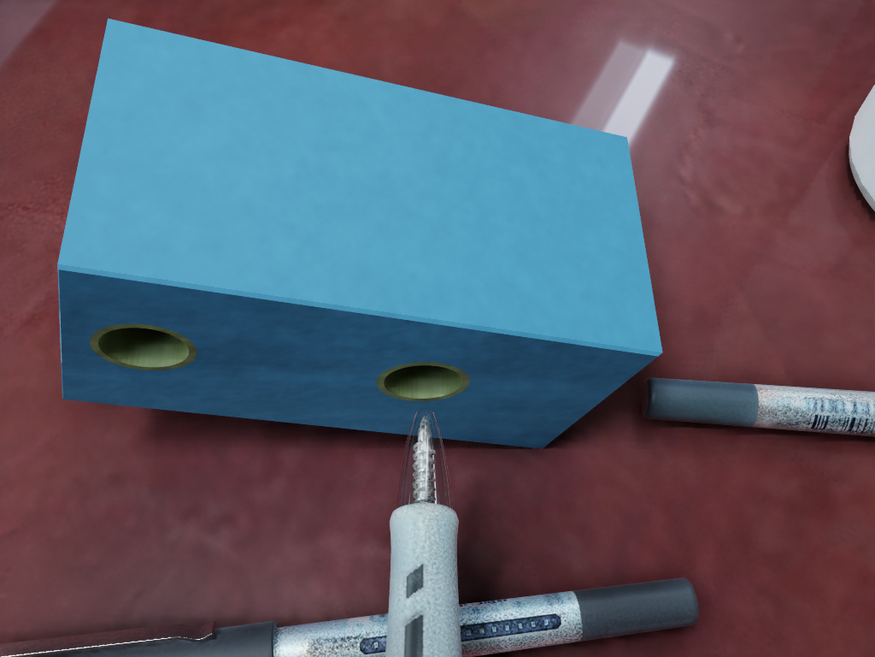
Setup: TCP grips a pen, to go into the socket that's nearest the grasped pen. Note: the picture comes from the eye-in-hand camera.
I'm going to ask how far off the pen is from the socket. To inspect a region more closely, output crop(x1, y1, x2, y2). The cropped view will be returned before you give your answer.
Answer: crop(220, 197, 680, 657)
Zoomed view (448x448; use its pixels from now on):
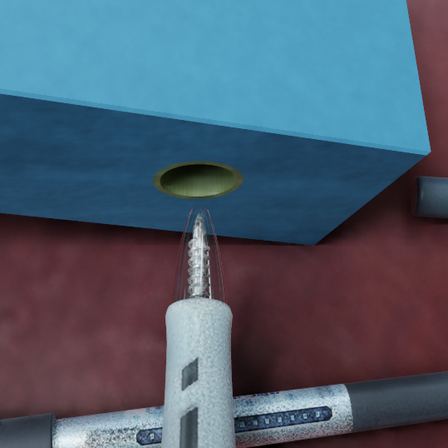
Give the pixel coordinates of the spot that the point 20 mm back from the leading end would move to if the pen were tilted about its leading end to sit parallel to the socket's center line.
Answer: (201, 324)
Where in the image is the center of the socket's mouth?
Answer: (198, 180)
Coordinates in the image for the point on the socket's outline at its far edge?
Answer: (198, 196)
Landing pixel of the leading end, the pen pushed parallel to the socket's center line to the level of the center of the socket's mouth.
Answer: (198, 168)
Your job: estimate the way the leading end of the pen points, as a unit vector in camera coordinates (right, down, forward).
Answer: [-0.01, -0.88, 0.48]
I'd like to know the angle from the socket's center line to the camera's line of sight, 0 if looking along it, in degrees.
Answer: 65.2
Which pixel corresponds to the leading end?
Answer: (199, 209)
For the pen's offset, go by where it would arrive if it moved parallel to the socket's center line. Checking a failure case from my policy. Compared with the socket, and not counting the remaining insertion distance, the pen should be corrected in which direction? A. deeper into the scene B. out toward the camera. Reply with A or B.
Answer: A
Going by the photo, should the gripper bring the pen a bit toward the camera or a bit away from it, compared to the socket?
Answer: A bit away from the camera, 5 mm.
